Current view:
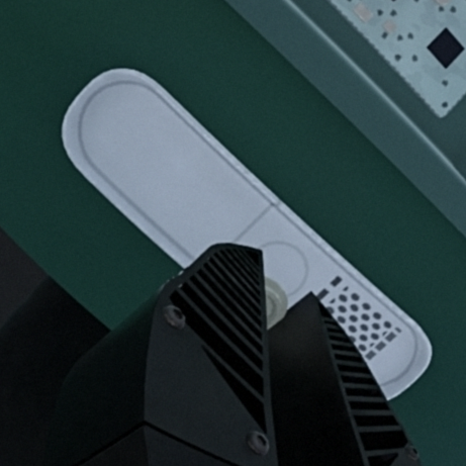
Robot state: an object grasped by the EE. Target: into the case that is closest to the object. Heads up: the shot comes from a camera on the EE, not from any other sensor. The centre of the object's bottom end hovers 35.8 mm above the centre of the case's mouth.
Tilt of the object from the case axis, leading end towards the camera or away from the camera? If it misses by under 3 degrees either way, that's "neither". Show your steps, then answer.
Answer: Leading end at (249, 303)
10 mm back along its center line: (252, 330)
If it were straight, that would be at (250, 322)
The difference has a component of 8.6 px away from the camera
At about 3.74 px/mm, that's 8.6 / 3.74 = 2.3 mm
Its back end leans asin(2.3 / 10) = 13° that way, so its leading end points towards the camera
Final answer: Towards
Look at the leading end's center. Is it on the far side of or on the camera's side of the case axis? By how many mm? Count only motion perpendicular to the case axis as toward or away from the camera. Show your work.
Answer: Leading end at (249, 303), case at (259, 261)
Gap along the axis ≈ 35.8 mm
Pushed straight in, it lands at (248, 252)
Its miss has a component of 9.6 px towards the camera
Scale that way ≈ 2.95 px/mm
Offset = 9.6 / 2.95 = 3.3 mm
Final answer: Camera's side, 3.3 mm
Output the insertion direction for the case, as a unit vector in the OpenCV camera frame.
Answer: [-0.09, -0.11, 0.99]
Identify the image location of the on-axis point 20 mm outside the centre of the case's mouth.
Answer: (261, 288)
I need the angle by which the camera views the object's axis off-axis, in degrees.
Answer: 40 degrees
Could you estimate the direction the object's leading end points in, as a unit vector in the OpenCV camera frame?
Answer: [-0.12, -0.33, 0.94]
